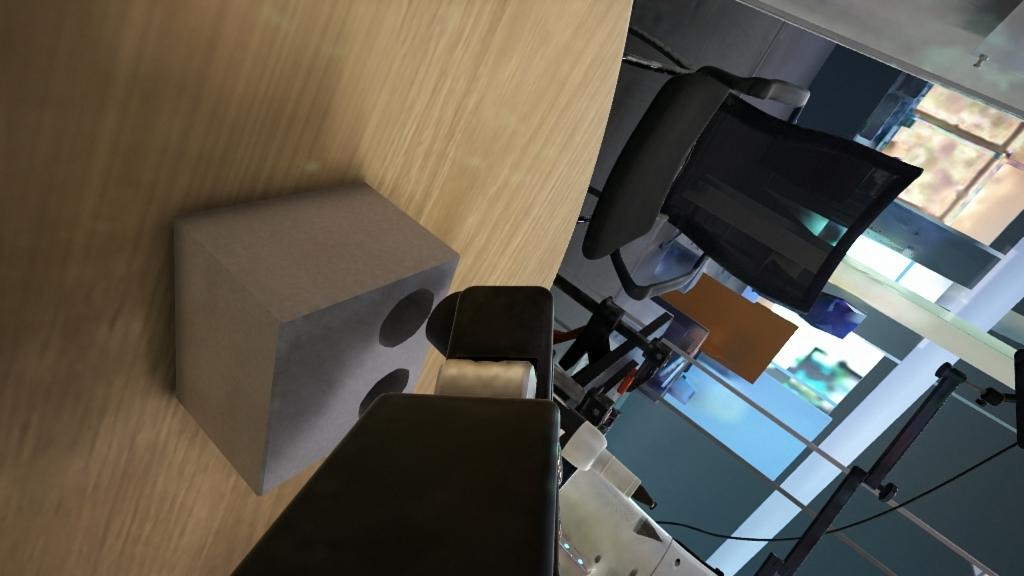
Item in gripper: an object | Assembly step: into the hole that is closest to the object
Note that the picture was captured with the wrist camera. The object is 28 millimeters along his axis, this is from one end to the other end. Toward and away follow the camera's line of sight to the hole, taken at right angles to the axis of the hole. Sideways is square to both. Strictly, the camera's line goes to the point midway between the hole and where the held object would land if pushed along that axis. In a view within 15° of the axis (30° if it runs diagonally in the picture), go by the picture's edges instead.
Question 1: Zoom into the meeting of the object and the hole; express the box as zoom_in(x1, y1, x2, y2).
zoom_in(320, 170, 500, 350)
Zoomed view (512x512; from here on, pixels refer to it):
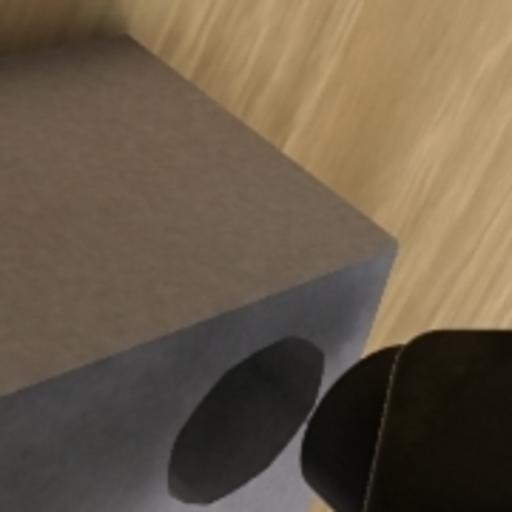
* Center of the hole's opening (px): (248, 422)
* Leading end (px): (369, 420)
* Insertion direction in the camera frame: [-0.75, -0.56, 0.35]
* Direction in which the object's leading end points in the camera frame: [-0.70, -0.49, 0.52]
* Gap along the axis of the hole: 9 mm
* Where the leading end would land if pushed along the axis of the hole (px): (297, 360)

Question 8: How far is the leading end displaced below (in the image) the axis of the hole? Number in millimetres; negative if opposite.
-7

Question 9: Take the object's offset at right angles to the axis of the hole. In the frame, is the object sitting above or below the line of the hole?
Above

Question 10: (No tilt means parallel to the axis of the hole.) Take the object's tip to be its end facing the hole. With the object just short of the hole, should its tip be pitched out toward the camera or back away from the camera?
Out toward the camera

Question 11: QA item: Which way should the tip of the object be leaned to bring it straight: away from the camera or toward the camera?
The tip should be leaned 10.4° toward the camera.
